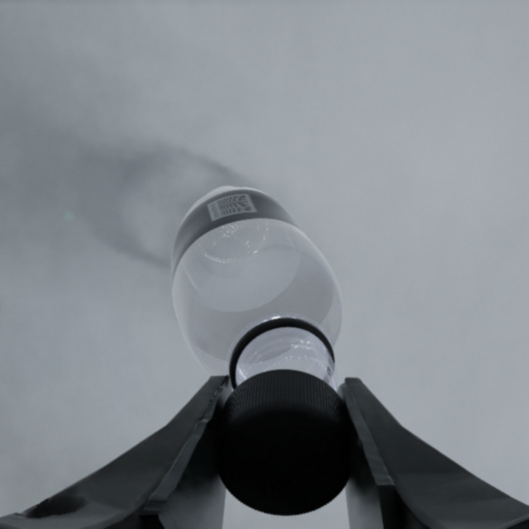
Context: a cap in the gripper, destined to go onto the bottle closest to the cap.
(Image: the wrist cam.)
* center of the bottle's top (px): (293, 396)
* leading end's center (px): (284, 424)
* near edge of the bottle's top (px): (280, 358)
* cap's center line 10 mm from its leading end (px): (284, 452)
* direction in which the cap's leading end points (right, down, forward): [0.04, -0.35, 0.94]

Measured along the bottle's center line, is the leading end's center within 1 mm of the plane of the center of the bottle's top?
no
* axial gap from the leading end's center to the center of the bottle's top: 15.6 mm
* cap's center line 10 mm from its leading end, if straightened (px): (293, 451)
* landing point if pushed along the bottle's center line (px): (272, 388)
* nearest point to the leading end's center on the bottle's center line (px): (307, 433)

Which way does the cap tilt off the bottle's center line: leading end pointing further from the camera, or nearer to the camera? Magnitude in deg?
4° further

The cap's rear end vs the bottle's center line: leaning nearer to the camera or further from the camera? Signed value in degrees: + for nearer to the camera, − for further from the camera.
4

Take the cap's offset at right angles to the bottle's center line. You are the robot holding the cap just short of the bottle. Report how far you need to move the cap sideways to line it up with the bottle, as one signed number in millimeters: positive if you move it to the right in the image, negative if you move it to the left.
+4.4 mm

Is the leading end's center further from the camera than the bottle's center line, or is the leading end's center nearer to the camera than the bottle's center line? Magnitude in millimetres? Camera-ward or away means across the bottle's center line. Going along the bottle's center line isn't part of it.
4.7 mm nearer

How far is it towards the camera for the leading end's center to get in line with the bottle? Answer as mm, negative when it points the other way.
-4.7

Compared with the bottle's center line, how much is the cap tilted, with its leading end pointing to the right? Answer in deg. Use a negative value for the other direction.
11

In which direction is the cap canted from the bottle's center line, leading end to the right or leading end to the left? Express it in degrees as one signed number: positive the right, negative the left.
11
